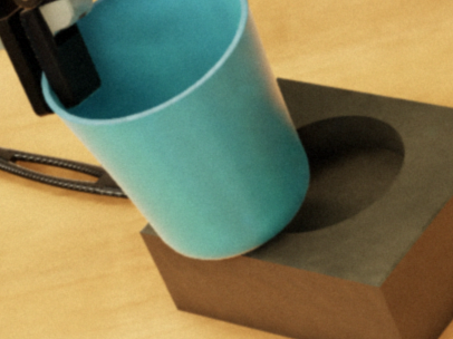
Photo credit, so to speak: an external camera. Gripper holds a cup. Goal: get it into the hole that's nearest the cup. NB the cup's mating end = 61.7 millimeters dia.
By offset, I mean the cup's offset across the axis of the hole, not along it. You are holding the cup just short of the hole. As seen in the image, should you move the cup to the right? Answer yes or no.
Yes
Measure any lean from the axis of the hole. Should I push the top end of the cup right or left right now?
Right
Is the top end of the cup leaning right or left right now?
Left
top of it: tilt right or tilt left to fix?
right
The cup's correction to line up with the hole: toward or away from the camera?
Away
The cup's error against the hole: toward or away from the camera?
Toward
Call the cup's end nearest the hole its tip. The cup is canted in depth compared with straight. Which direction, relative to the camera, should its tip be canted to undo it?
Toward the camera
